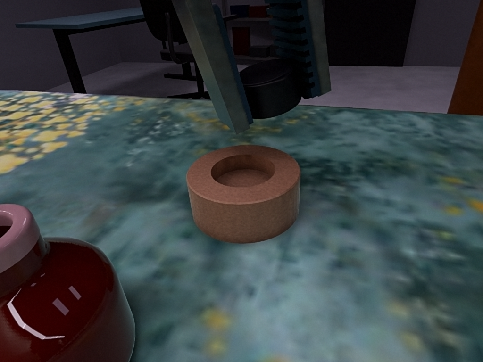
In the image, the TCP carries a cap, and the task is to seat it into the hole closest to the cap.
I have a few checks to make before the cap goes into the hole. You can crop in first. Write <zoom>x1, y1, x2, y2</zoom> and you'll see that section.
<zoom>120, 30, 350, 260</zoom>
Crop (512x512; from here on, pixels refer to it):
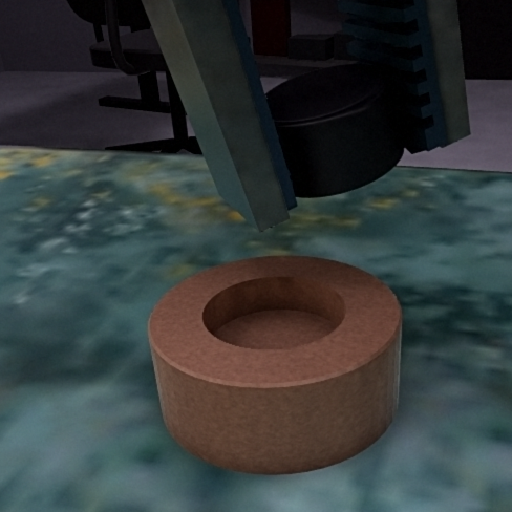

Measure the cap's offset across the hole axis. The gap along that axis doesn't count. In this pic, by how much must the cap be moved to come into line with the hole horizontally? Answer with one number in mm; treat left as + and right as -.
+13.0 mm

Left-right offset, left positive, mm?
-13.0 mm

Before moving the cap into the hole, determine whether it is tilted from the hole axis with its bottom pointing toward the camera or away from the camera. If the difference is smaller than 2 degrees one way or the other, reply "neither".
Away

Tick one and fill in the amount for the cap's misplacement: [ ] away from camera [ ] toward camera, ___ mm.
Away from camera, 6.7 mm

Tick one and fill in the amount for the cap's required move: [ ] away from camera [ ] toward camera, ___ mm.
Toward camera, 6.7 mm
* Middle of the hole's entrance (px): [274, 310]
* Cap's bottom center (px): [335, 162]
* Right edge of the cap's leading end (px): [404, 145]
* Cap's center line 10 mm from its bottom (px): [323, 112]
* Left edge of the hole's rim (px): [202, 312]
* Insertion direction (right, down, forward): [0.06, 0.84, 0.53]
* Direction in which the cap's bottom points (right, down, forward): [0.27, 0.75, 0.60]
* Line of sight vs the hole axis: 60 degrees
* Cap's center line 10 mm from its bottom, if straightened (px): [335, 108]
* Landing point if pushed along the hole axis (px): [336, 291]
